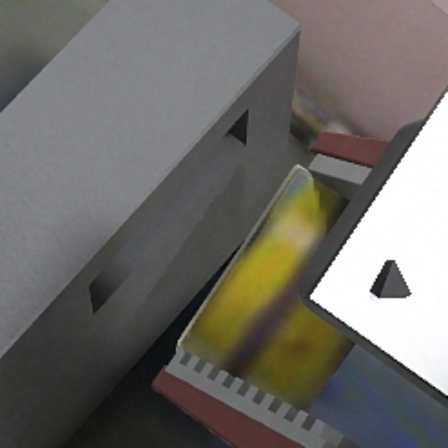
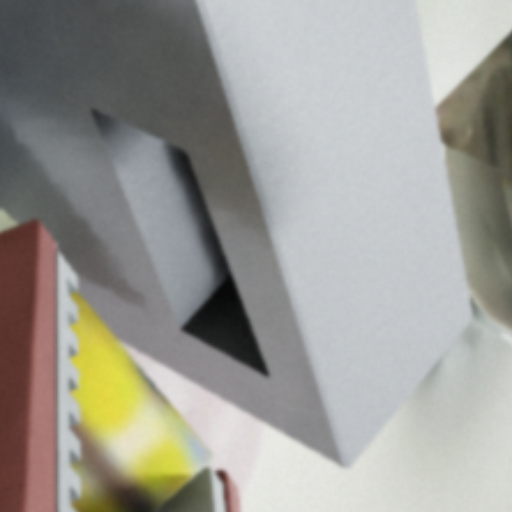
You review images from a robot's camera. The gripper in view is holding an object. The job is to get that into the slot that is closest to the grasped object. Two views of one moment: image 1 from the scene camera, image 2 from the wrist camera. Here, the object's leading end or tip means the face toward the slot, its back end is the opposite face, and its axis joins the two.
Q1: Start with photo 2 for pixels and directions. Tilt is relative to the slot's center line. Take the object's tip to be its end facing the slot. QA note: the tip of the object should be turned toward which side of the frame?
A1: Left

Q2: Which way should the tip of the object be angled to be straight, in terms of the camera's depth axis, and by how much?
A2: Away from the camera, 15.8°
